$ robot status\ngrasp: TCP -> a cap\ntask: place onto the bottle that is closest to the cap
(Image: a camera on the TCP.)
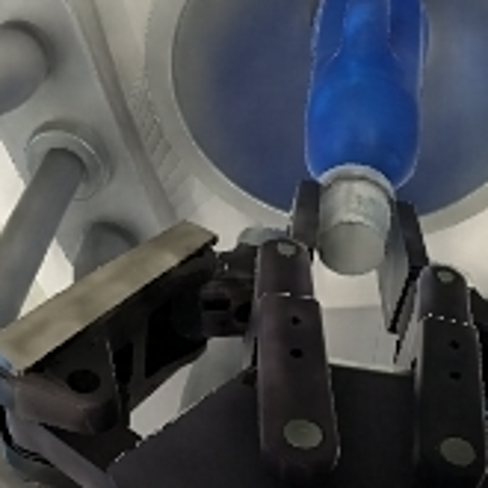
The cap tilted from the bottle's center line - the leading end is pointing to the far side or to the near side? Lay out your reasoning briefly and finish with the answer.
If it were straight, the cap would be seen about 40° from end-on
It's seen about 33° from end-on
Its rear end leans 40 - 33 = 7° to the near side, so its leading end points to the far side
Final answer: Far side

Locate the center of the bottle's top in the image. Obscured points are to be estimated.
(361, 165)

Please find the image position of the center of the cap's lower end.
(352, 200)

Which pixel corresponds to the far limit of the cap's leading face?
(350, 235)

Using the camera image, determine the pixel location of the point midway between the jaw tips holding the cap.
(348, 221)

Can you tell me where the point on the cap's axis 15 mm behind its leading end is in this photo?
(351, 229)

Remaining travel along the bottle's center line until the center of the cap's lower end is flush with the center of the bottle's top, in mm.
17.2 mm

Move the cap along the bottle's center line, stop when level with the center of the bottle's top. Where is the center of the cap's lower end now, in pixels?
(354, 165)
